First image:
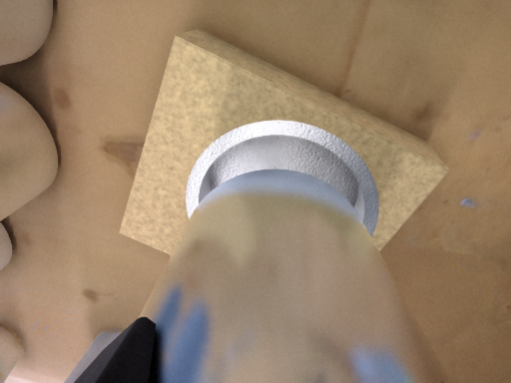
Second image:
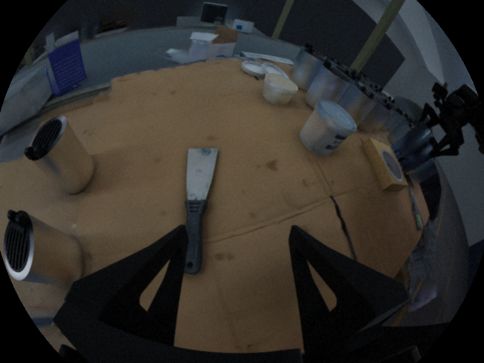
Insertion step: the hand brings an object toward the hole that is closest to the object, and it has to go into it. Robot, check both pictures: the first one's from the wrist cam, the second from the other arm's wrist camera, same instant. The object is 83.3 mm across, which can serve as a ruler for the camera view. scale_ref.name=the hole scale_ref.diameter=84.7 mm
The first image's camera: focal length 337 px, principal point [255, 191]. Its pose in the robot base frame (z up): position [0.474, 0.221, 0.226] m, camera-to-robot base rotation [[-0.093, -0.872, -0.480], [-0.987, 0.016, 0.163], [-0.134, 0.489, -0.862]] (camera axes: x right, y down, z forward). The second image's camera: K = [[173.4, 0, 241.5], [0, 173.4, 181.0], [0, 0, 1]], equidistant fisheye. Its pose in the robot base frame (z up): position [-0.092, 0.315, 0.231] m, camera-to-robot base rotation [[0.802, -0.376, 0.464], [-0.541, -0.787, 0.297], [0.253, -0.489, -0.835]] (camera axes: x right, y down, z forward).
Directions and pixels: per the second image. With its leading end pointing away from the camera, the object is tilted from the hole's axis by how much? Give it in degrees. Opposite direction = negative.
-8
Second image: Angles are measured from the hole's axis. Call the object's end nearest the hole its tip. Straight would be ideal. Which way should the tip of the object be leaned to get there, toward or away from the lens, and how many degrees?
Away from the lens, 8°
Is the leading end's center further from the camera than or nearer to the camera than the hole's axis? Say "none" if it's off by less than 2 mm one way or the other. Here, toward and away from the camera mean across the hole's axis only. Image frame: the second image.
Nearer
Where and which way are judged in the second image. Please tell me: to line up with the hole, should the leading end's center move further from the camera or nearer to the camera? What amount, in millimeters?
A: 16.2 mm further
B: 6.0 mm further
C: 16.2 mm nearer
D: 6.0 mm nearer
B
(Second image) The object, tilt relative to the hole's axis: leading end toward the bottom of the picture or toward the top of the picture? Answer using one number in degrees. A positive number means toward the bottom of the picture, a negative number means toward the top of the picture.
-4
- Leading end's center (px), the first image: [274, 255]
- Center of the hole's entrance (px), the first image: [278, 213]
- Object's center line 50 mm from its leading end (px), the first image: [275, 341]
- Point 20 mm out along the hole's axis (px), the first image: [275, 236]
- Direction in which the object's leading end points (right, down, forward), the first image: [0.05, -0.37, 0.93]
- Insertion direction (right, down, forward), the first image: [0.13, -0.49, 0.86]
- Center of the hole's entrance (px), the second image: [392, 164]
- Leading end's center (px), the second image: [399, 159]
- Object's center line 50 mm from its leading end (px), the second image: [414, 149]
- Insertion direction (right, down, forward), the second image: [-0.25, 0.49, 0.83]
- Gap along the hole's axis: 26.3 mm
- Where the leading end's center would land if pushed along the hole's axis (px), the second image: [392, 165]
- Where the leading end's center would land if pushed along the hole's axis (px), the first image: [278, 223]
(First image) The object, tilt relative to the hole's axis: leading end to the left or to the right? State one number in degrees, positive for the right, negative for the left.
-4
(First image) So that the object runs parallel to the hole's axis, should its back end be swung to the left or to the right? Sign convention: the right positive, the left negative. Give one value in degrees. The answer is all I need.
-4
